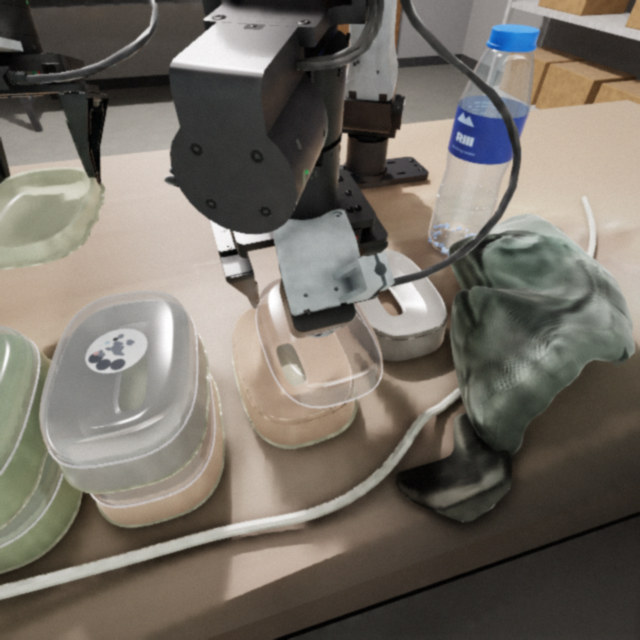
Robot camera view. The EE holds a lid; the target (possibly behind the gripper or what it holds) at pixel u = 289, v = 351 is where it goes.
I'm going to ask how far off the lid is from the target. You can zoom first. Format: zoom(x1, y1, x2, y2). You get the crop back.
zoom(150, 150, 470, 470)
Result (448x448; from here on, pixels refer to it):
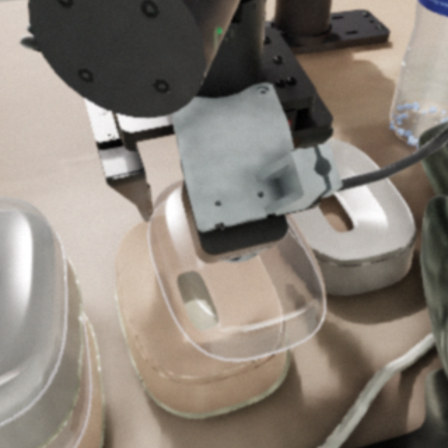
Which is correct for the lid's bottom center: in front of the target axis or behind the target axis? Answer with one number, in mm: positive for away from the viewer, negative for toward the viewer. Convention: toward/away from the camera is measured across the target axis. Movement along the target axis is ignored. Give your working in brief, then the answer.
Bottom at (232, 261), target at (195, 281)
Gap along the axis ≈ 9.6 mm
Pushed straight on, it lands at (232, 271)
Its miss has a component of 9.0 px away from the viewer
Scale that way ≈ 1.21 px/mm
Offset = 9.0 / 1.21 = 7.4 mm
So: 7.4
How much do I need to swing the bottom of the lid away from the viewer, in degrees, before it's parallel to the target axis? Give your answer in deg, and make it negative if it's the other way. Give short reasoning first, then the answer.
Bottom at (232, 261)
10 mm back along its center line: (232, 250)
If it were straight, that would be at (232, 249)
The difference has a component of 0.8 px toward the viewer
At about 1.19 px/mm, that's 0.8 / 1.19 = 0.7 mm
Its top leans asin(0.7 / 10) = 4° that way, so its bottom points away from the viewer
So: -4
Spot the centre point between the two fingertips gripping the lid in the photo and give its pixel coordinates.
(208, 199)
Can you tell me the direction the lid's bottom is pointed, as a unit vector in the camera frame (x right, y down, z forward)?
[-0.02, 0.66, 0.75]
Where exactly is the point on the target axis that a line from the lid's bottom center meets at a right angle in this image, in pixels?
(195, 271)
